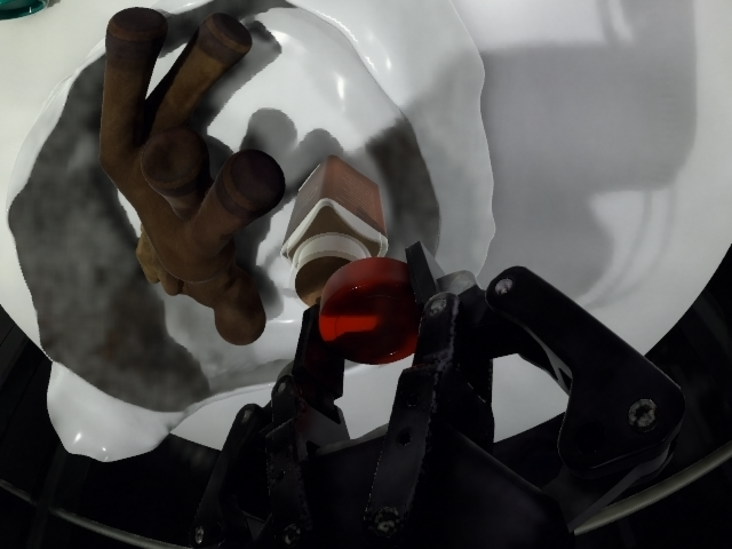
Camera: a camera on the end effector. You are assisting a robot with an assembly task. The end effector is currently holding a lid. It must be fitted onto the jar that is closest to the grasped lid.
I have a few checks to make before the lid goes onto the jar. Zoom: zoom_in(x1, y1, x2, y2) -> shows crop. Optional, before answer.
zoom_in(210, 150, 490, 430)
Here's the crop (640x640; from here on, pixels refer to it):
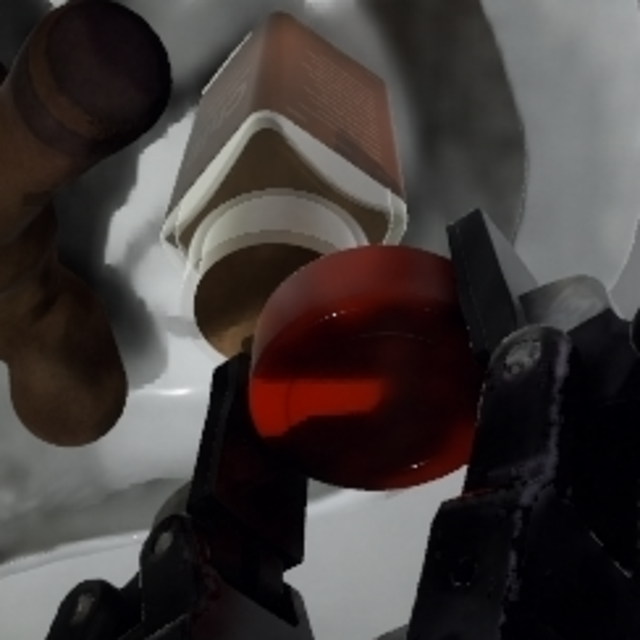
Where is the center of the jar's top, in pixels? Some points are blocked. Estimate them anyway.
[276, 312]
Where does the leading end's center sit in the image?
[378, 349]
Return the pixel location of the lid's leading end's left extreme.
[252, 347]
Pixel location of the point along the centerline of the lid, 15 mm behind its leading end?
[381, 407]
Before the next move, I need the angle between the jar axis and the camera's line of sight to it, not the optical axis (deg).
40°
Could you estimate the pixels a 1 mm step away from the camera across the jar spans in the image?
4.0
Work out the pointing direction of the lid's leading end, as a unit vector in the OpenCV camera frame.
[-0.02, -0.57, 0.82]
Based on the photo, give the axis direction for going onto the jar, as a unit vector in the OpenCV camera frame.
[-0.03, -0.62, 0.79]
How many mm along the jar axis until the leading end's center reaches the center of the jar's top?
14.3 mm
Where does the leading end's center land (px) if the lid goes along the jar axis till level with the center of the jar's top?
[374, 298]
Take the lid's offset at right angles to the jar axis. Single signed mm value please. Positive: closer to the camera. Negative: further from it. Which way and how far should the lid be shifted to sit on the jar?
-3.7
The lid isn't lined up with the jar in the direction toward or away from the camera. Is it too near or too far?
Too near
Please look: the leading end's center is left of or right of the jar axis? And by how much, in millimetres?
right, 18.8 mm
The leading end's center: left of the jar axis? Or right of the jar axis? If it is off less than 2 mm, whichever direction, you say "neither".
right
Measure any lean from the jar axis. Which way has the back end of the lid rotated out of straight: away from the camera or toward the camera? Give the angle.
Toward the camera, 3°
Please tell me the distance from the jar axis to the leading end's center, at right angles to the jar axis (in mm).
19.1 mm
